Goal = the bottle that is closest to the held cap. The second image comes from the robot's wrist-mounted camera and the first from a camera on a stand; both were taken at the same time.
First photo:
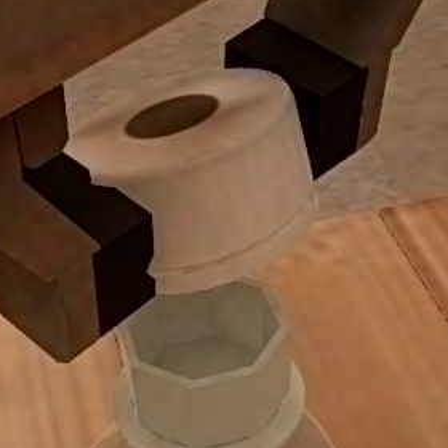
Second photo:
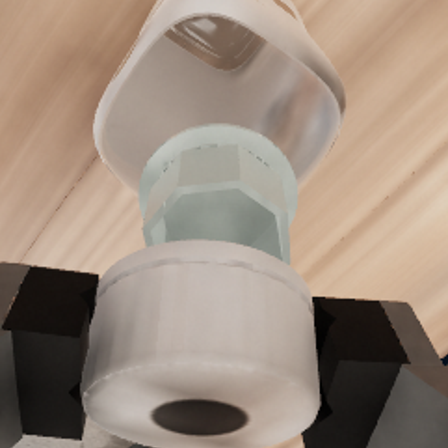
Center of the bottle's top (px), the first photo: [201, 322]
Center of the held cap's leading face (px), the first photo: [207, 231]
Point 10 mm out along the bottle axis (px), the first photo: [197, 272]
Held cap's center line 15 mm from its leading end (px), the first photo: [176, 132]
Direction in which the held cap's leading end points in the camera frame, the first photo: [0.27, 0.79, 0.55]
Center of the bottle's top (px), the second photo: [217, 247]
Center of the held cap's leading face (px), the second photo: [203, 307]
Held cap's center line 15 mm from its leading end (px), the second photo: [200, 402]
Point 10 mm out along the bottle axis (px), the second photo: [217, 284]
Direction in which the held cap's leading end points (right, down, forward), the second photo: [0.01, -0.78, 0.63]
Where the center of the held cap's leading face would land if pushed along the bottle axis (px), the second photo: [205, 243]
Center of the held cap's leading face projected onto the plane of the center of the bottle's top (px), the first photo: [213, 316]

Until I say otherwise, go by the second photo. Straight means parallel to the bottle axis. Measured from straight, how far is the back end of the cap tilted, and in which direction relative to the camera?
16°, away from the camera

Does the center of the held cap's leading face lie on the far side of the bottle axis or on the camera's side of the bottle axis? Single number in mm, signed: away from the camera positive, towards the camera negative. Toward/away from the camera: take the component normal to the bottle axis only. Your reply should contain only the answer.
-0.7

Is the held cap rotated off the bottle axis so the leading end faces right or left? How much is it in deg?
Right, 1 degree

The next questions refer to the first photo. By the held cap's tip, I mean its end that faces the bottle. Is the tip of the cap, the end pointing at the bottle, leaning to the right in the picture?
Yes

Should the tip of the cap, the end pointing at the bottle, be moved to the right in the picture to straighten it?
No
